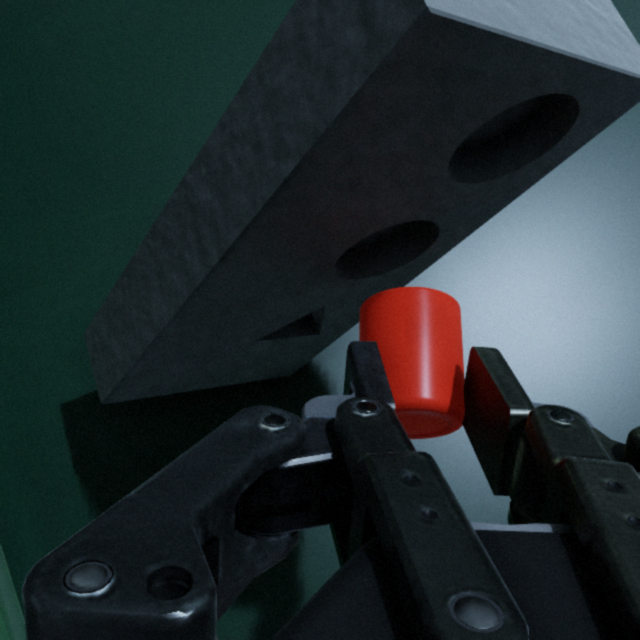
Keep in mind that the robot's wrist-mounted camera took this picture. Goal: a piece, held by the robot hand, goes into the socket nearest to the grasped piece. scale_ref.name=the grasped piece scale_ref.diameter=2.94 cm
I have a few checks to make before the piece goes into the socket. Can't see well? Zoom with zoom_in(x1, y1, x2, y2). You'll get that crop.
zoom_in(210, 130, 560, 480)
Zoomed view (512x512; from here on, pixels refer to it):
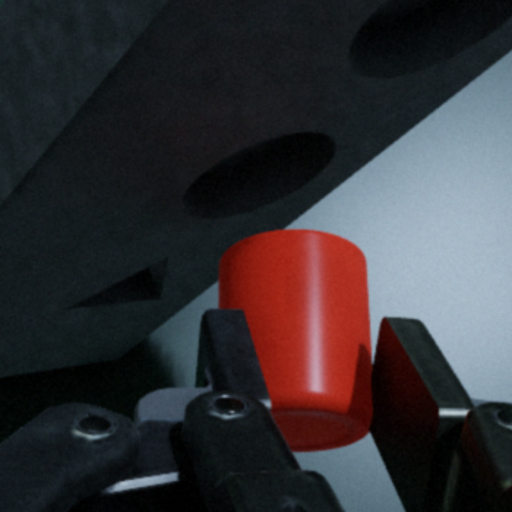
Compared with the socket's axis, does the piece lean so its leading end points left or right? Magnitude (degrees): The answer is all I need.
19° right
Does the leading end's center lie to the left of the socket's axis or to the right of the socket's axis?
Left
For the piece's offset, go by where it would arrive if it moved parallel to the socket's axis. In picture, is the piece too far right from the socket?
No
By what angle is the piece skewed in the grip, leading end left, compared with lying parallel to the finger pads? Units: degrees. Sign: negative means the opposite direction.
-1
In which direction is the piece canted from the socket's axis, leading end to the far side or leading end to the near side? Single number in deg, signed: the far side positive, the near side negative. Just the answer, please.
13
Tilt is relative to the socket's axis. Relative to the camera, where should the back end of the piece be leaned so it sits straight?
Away from the camera
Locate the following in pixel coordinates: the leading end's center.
(291, 263)
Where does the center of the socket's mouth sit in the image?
(258, 178)
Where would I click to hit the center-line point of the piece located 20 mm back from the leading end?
(294, 356)
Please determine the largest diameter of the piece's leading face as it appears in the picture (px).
147
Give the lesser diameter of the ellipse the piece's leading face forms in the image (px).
68
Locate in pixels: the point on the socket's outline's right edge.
(335, 144)
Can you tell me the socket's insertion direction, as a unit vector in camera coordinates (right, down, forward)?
[-0.33, -0.89, 0.31]
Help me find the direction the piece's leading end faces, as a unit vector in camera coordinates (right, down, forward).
[0.04, -0.89, 0.45]
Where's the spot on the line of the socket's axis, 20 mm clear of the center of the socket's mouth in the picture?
(295, 263)
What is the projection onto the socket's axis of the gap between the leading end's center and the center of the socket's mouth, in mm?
19.7
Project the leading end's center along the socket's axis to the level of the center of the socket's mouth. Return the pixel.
(256, 180)
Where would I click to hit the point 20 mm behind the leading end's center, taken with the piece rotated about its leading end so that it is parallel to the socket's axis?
(330, 354)
